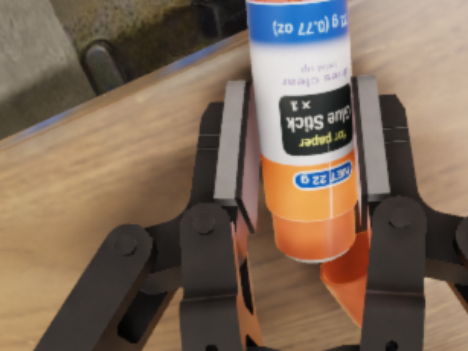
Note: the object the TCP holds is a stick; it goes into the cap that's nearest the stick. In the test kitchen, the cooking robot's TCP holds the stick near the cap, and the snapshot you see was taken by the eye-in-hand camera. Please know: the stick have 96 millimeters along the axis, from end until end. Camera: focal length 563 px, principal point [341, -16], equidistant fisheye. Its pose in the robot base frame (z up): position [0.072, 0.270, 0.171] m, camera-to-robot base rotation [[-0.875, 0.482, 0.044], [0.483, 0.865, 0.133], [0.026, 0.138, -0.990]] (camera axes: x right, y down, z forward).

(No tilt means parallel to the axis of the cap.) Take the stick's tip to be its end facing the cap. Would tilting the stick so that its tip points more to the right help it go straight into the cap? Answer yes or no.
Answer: yes
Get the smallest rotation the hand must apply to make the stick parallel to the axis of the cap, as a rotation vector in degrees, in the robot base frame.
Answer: [0, 0, 26]
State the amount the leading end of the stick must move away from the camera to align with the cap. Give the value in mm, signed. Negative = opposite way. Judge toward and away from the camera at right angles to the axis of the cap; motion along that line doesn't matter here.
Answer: 5.2
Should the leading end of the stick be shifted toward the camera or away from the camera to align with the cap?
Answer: away
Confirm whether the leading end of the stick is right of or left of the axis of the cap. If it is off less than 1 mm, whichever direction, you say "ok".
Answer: left
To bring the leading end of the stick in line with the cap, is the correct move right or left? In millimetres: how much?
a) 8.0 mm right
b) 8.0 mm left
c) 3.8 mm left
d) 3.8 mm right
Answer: a
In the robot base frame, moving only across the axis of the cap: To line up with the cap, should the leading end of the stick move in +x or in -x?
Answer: -x
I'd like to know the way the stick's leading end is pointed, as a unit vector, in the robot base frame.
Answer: [0.44, 0.90, 0.01]
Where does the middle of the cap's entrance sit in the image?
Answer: [355, 256]
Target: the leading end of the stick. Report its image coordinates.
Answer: [316, 244]
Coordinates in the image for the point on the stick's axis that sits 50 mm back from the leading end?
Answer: [303, 94]
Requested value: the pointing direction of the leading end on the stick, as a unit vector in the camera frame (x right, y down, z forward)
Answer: [0.05, 0.99, 0.13]
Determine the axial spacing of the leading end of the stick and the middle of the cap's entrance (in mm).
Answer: 15.3 mm
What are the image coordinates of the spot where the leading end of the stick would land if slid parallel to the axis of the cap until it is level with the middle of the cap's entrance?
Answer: [339, 276]
